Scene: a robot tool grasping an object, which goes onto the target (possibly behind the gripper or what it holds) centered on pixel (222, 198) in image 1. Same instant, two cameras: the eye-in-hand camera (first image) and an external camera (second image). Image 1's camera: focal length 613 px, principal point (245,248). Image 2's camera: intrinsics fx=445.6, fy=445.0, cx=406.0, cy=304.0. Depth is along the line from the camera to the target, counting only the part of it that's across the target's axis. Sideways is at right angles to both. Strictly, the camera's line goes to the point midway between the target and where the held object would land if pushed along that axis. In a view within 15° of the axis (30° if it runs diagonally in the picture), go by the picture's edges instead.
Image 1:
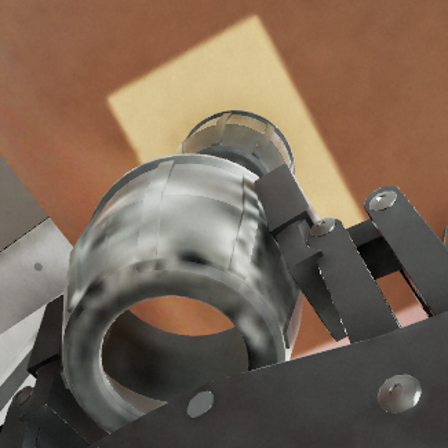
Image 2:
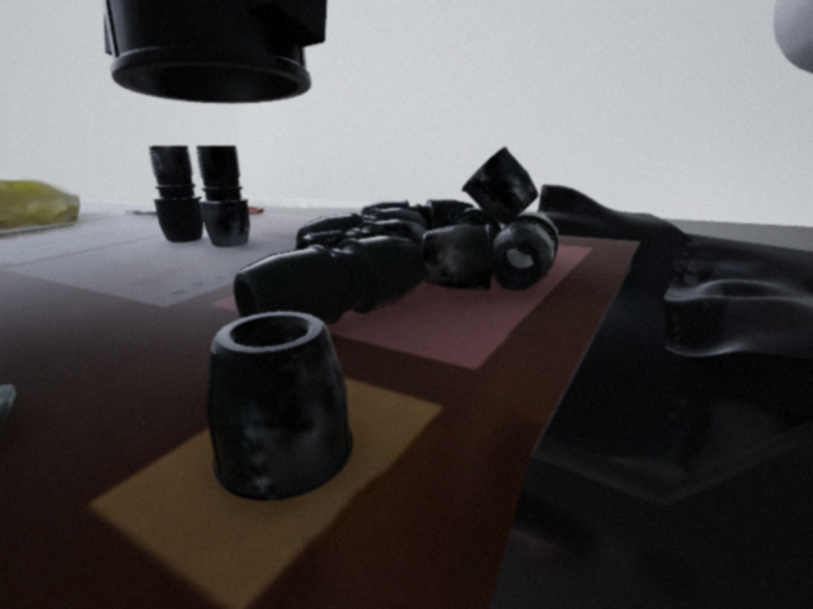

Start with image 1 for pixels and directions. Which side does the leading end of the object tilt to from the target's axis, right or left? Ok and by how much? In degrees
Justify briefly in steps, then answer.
Leading end at (192,256)
30 mm back along its center line: (181,319)
If it were straight, that would be at (164,315)
The difference has a component of 17.3 px right
At about 5.65 px/mm, that's 17.3 / 5.65 = 3.1 mm
Its tail end leans asin(3.1 / 30) = 6° that way, so its leading end points left
Final answer: 6 deg left
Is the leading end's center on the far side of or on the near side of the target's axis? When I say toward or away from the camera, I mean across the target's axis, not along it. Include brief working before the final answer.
Image 1: leading end at (192,256), target at (222,198)
Image 2: leading end at (219,86), target at (271,329)
Let g be the gap along the axis, d the offset away from image 1's camera, and s the offset to the right in image 1
s ≈ -0.5 mm
In image 1 it looks 14.5 mm out along the axis: 0.29 g + 0.96 d = 14.5
In image 2 it looks 63.7 mm out along the axis: 0.93 g - 0.08 d + 0.37 s = 63.7
Solving: g = 68.2 mm, d = -5.5 mm
Final answer: Near side
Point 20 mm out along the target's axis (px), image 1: (214,215)
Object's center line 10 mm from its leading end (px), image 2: (213,43)
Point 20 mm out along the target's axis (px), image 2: (263,268)
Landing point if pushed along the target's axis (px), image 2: (252,331)
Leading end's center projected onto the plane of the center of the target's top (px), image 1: (227,183)
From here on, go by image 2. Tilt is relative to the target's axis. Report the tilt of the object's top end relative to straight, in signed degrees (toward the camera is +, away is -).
-6°
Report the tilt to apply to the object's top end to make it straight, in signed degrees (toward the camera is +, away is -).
+6°
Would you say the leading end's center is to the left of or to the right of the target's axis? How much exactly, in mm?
5.4 mm left
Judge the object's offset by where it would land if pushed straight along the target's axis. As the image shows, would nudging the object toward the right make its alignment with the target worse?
No
